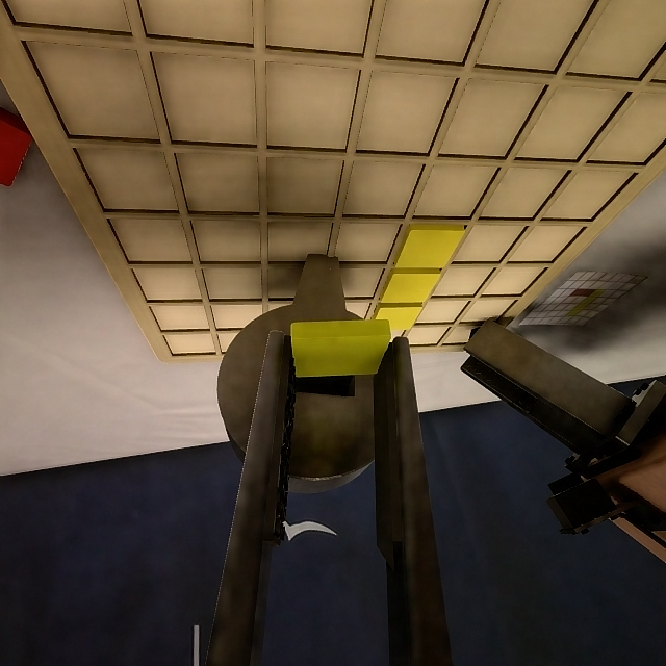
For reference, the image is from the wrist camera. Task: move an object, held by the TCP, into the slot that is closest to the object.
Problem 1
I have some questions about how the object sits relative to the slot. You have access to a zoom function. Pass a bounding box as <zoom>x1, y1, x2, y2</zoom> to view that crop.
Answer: <zoom>270, 300, 460, 490</zoom>
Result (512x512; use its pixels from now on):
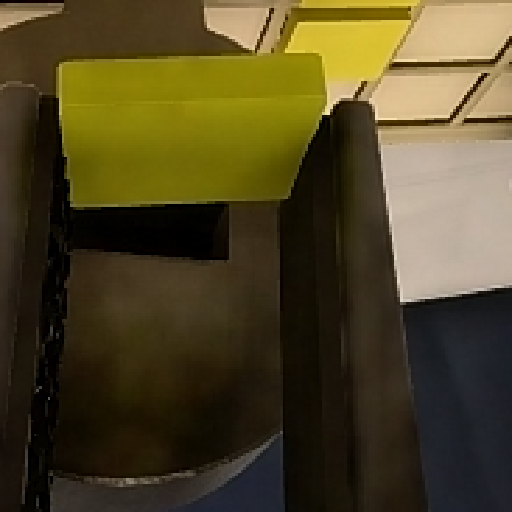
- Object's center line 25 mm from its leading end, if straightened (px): (218, 71)
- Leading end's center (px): (179, 184)
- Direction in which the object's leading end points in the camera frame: [-0.05, 0.47, 0.88]

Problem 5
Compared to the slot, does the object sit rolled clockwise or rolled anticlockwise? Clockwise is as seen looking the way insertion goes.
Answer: Anticlockwise

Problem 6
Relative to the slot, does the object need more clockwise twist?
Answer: Yes.
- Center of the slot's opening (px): (121, 217)
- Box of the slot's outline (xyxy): [7, 173, 229, 261]

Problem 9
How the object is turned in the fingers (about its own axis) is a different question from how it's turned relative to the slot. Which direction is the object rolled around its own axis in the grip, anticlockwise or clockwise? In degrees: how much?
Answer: Anticlockwise, 6°

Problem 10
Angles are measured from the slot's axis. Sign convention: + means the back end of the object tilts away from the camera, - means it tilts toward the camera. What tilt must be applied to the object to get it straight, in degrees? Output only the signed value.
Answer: +3

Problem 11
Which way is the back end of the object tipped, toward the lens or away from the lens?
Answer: Toward the lens
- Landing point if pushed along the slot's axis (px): (148, 272)

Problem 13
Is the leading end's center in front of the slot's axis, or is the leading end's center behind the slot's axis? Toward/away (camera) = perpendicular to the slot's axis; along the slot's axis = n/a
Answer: In front

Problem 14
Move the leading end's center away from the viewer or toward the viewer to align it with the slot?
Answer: Away
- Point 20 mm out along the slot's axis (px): (137, 153)
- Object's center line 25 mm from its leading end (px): (193, 78)
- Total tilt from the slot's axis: 6°
